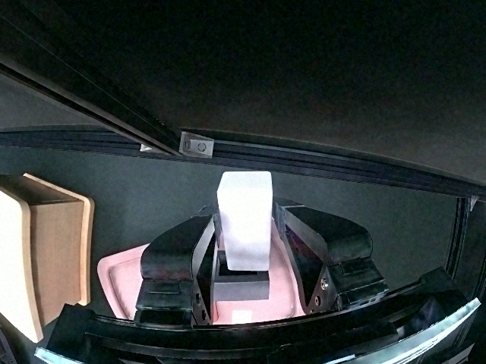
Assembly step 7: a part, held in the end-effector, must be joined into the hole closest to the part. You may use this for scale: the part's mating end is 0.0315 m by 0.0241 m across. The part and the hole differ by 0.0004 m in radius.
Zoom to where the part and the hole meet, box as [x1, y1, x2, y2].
[160, 130, 350, 320]
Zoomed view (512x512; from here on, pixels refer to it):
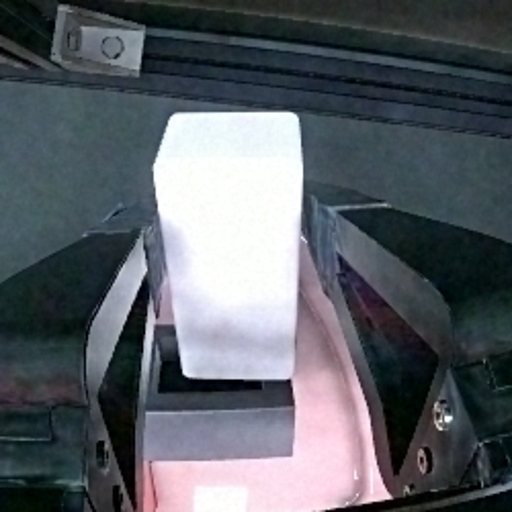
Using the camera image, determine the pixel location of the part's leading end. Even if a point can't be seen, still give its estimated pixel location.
(240, 349)
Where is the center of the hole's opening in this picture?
(207, 362)
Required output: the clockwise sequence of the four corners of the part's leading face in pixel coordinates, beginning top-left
(192, 319), (292, 320), (293, 382), (183, 379)
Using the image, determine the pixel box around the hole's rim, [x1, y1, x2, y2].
[150, 333, 264, 393]
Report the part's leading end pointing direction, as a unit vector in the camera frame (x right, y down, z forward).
[0.05, 0.87, 0.49]
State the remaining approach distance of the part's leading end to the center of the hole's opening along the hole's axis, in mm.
4.5 mm
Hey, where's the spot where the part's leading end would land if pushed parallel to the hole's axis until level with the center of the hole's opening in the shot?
(240, 360)
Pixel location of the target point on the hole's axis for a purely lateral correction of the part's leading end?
(207, 351)
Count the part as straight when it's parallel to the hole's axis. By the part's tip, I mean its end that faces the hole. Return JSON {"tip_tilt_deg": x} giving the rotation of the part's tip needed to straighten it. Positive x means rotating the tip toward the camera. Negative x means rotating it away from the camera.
{"tip_tilt_deg": 7}
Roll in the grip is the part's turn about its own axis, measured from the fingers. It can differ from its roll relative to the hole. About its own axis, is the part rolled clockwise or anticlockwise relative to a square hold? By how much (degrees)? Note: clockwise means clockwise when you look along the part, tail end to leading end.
clockwise, 8°
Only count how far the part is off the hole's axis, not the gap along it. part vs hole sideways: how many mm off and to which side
9.8 mm, right
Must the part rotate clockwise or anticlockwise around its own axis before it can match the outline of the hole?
anticlockwise
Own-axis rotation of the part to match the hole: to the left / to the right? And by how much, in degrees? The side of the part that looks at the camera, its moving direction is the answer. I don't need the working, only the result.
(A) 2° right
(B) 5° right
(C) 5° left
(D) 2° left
B
